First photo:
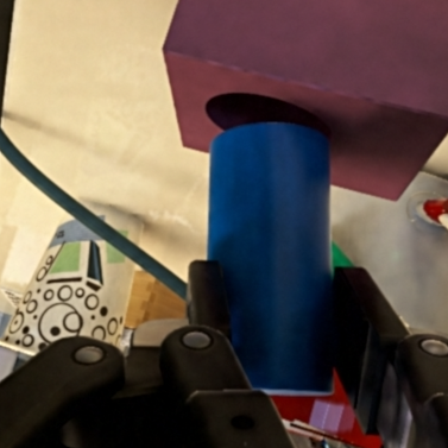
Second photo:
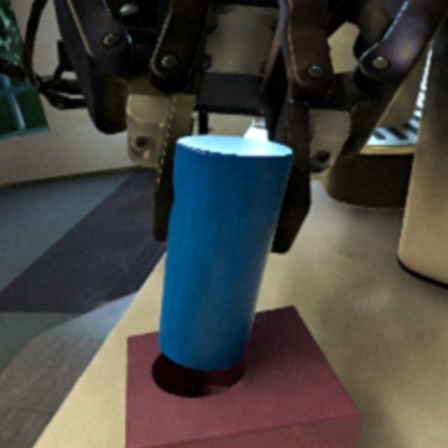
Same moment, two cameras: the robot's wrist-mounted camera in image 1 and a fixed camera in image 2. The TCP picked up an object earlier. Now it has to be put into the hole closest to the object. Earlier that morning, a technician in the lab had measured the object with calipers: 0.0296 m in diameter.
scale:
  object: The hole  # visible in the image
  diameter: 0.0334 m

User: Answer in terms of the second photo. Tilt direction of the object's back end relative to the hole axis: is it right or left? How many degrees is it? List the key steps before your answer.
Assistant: Leading end at [201, 345]
50 mm back along its center line: [227, 189]
If it were straight, that would be at [178, 194]
The difference has a component of 49.4 px right
At about 3.81 px/mm, that's 49.4 / 3.81 = 13.0 mm
Its back end leans asin(13.0 / 50) = 15° that way, so its leading end points left
=> right, 15 degrees

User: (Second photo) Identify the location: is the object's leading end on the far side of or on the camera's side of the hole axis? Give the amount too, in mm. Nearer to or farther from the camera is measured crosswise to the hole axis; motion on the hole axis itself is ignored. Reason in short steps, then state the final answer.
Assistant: The second photo: leading end at [201, 345], hole at [198, 364]
The first photo: leading end at [269, 145], hole at [267, 124]
Let g be the gap along the axis, d the offset away from the second photo's camera, and s the offset to the right in the second photo
s ≈ 1.9 mm
In the second photo it looks 6.3 mm out along the axis: 0.79 g + 0.61 d - 0.01 s = 6.3
In the first photo it looks 4.8 mm out along the axis: 0.93 g - 0.38 d - 0.01 s = 4.8
Solving: g = 6.2 mm, d = 2.4 mm
=> far side, 2.4 mm

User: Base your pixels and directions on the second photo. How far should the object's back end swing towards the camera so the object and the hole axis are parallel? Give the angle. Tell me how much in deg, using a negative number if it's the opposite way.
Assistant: +1
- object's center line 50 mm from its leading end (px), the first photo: [268, 345]
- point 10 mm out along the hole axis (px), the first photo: [257, 160]
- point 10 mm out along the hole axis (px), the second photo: [194, 341]
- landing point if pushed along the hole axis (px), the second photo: [203, 359]
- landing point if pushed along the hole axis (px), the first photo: [275, 122]

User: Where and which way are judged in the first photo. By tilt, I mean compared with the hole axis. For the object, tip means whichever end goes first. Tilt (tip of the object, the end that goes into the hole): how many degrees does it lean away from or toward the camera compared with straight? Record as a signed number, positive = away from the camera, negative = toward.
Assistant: 2°

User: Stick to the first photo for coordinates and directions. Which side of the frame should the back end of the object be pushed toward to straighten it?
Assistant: Left
